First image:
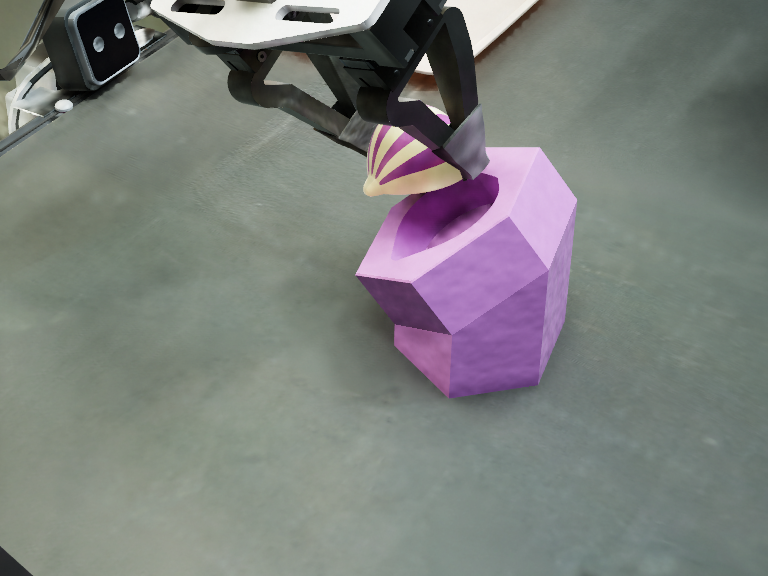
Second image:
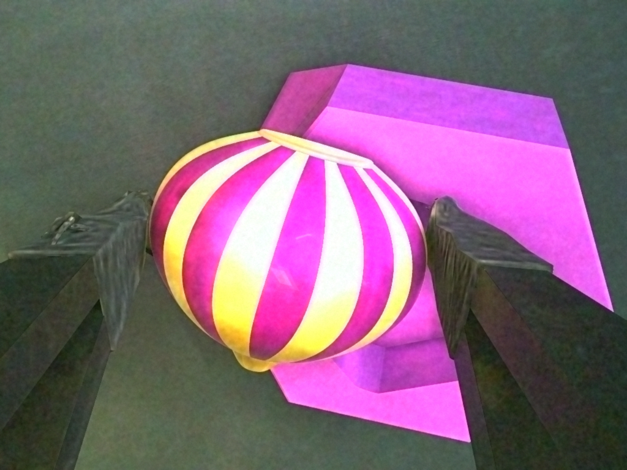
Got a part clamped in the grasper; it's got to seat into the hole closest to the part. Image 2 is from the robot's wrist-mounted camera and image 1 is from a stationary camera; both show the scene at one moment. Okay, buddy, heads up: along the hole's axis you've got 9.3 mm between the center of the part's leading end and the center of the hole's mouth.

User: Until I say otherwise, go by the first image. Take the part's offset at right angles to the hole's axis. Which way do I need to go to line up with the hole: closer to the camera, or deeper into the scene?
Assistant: Closer to the camera.
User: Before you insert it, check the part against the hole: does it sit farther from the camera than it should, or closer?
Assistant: Farther
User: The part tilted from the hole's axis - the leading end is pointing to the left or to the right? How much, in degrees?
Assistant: 19.1 degrees left
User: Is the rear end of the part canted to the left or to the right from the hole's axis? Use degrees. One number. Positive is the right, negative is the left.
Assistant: 19.1
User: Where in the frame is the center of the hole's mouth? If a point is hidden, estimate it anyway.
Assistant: (445, 211)
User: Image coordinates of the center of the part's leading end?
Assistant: (422, 171)
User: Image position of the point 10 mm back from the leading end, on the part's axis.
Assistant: (416, 151)
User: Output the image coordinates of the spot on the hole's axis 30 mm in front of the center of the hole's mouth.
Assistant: (405, 157)
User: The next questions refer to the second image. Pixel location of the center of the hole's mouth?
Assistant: (406, 296)
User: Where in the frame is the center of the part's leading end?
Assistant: (288, 242)
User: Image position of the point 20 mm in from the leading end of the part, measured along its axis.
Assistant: (288, 274)
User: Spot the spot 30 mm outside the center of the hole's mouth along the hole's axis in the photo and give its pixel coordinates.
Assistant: (395, 388)
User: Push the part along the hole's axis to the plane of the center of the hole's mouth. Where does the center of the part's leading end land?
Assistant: (297, 221)
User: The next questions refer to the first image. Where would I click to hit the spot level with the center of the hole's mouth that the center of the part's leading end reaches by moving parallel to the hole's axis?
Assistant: (434, 187)
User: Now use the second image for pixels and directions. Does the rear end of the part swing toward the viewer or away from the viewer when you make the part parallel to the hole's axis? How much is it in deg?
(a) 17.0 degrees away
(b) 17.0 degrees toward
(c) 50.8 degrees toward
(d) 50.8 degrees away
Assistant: a
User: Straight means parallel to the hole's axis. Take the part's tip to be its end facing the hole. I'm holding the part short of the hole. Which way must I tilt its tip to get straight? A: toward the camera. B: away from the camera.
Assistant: A
